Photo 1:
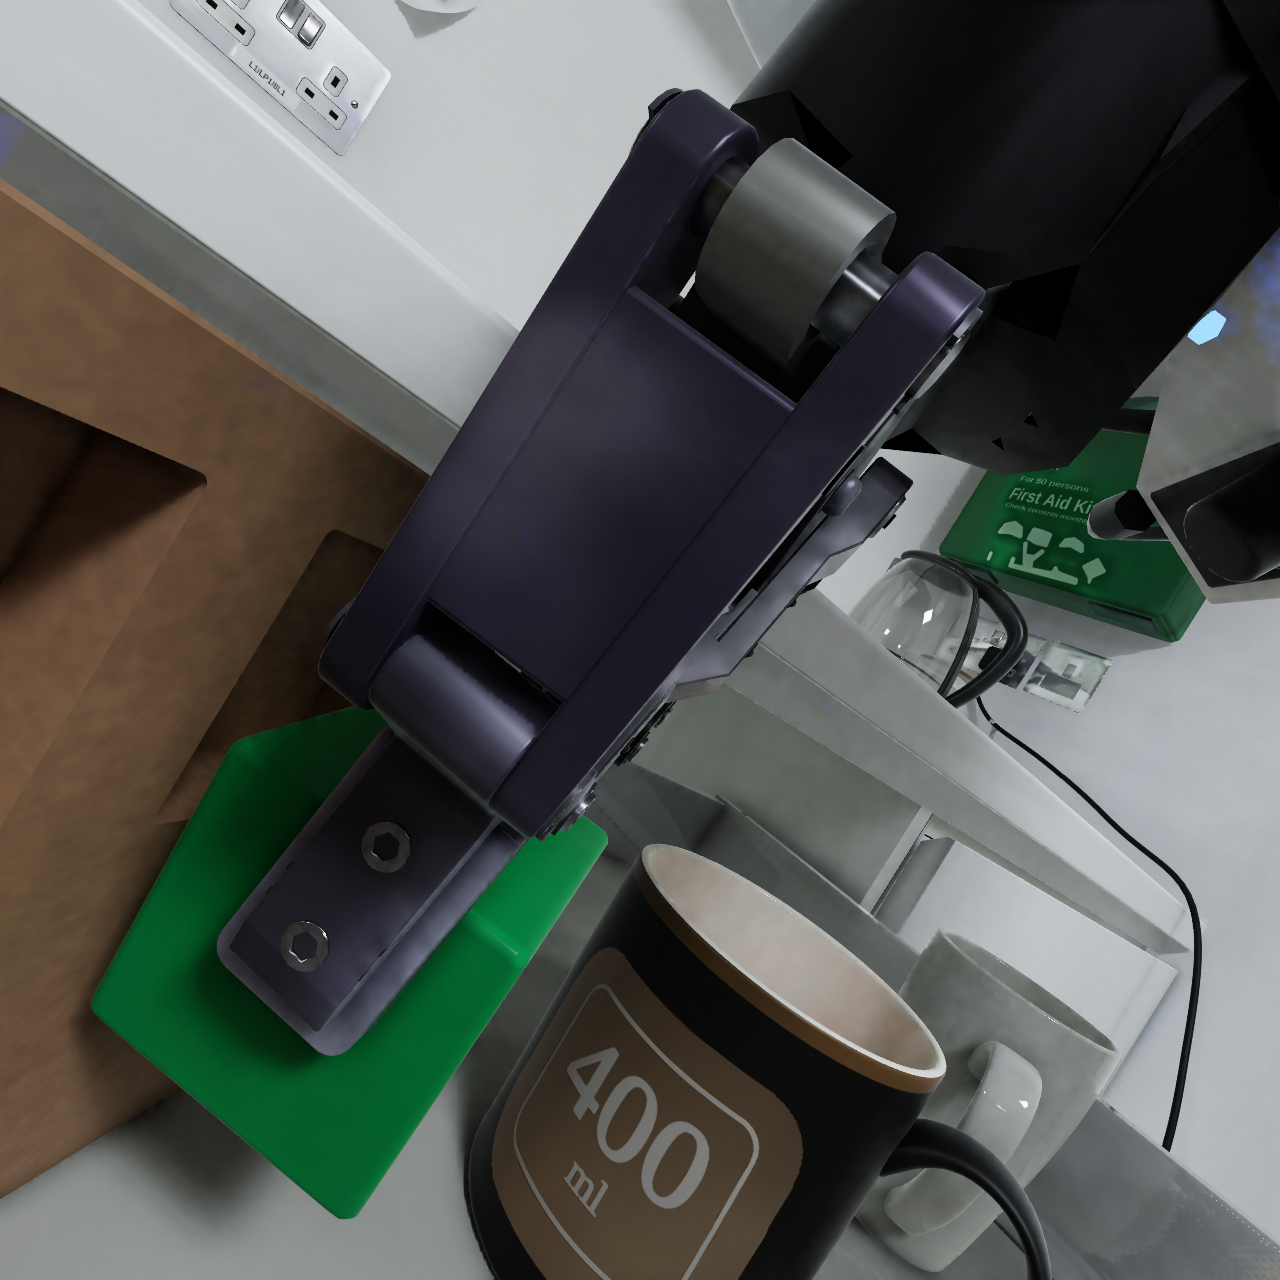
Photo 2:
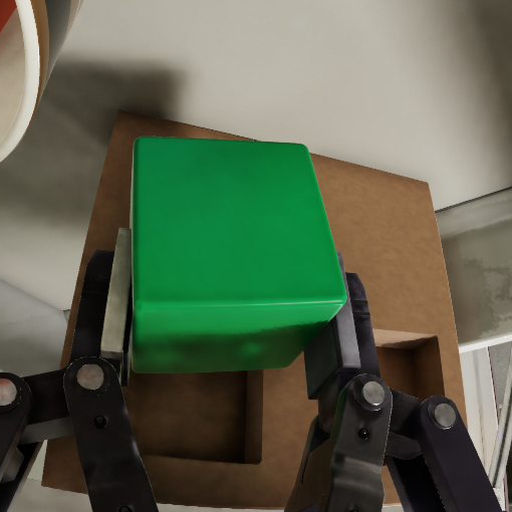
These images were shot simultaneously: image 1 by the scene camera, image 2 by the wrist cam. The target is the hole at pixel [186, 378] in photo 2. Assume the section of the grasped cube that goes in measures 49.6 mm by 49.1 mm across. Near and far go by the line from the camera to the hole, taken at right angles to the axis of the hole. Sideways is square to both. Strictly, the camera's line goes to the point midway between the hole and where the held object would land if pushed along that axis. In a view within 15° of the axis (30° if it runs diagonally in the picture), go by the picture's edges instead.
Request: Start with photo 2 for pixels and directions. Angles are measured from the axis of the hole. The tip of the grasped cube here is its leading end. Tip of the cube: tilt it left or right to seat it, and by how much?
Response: Left by 6°
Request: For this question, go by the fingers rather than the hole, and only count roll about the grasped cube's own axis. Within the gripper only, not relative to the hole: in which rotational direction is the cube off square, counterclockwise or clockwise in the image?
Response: Counterclockwise
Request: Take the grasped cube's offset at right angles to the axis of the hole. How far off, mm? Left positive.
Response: -5 mm
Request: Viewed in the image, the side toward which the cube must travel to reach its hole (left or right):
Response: Left
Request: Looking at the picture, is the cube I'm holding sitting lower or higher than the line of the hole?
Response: higher
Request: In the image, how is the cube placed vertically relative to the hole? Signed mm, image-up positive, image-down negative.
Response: +25 mm
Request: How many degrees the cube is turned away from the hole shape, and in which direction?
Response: 9° counterclockwise
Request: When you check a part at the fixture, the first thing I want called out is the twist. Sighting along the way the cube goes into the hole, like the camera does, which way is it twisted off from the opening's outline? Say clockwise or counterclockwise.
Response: counterclockwise
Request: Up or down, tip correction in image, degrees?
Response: Up 2°
